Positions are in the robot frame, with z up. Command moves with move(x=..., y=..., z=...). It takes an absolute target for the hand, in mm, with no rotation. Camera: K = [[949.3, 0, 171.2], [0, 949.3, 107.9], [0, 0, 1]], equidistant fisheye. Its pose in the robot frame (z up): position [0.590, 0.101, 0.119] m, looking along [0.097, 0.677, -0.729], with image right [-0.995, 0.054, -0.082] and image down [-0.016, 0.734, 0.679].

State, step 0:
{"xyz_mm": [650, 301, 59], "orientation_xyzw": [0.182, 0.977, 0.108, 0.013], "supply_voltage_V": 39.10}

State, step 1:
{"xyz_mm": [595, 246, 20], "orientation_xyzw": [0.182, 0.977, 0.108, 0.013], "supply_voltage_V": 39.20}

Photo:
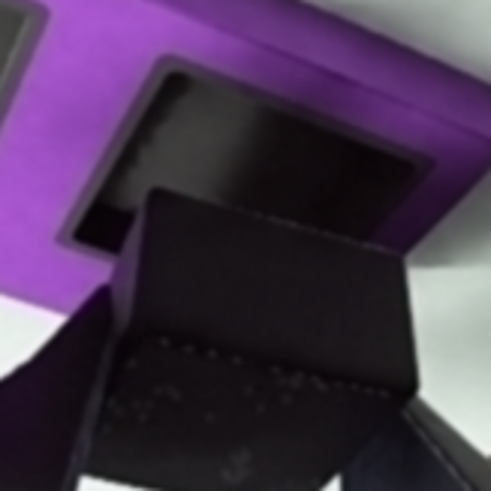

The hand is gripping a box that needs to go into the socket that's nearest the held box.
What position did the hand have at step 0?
[650, 301, 59]
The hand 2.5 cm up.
move(x=595, y=246, z=45)
